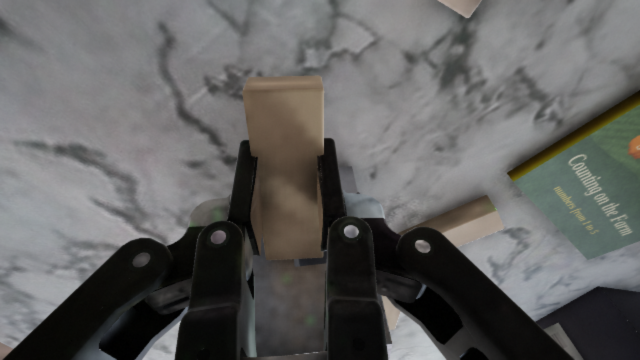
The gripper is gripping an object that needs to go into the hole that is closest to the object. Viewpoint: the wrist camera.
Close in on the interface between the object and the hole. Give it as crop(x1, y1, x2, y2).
crop(120, 0, 430, 310)
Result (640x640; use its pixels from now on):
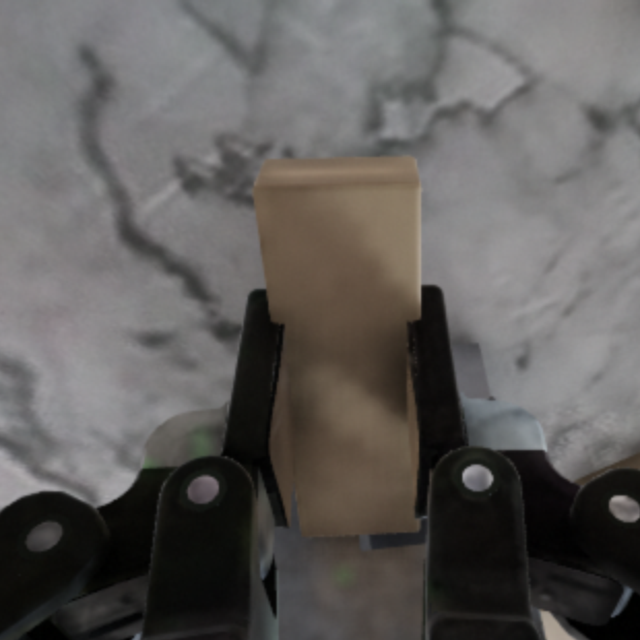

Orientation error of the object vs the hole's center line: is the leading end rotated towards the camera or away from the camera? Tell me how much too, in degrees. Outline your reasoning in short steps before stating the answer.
Leading end at (361, 511)
50 mm back along its center line: (347, 311)
If it were straight, that would be at (320, 339)
The difference has a component of 26.3 px away from the camera
At about 3.61 px/mm, that's 26.3 / 3.61 = 7.3 mm
Its tail end leans asin(7.3 / 50) = 8° that way, so its leading end points towards the camera
So: Towards, 8 degrees

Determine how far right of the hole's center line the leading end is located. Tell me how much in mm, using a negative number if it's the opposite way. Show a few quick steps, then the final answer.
Leading end at (361, 511), hole at (417, 514)
Gap along the axis ≈ 4.6 mm
Pushed straight in, it lands at (363, 523)
Its miss has a component of 54.1 px left
Scale that way ≈ 4.45 px/mm
Offset = 54.1 / 4.45 = 12.2 mm
So: -12.2

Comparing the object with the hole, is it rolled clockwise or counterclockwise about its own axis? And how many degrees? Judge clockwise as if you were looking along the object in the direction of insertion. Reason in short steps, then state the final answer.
Across its leading end, its midline runs from (303, 513) to (418, 508)
Matched to the hole, that would run from (303, 514) to (418, 508)
So it's rolled about 0°
So: 0 degrees

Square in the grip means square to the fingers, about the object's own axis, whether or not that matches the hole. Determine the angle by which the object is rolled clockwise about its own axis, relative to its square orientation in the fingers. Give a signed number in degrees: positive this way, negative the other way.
0

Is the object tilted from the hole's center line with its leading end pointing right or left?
Left

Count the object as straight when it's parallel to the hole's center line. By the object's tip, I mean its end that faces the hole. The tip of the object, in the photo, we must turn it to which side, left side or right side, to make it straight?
right
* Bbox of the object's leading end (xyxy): [301, 485, 420, 539]
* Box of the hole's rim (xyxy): [358, 479, 480, 551]
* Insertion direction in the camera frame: [0.08, 0.72, 0.69]
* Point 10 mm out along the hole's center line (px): (413, 487)
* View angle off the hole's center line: 35 degrees
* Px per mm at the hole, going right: 4.4
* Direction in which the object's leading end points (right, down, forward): [0.00, 0.83, 0.56]
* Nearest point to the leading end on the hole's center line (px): (415, 501)
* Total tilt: 10 degrees
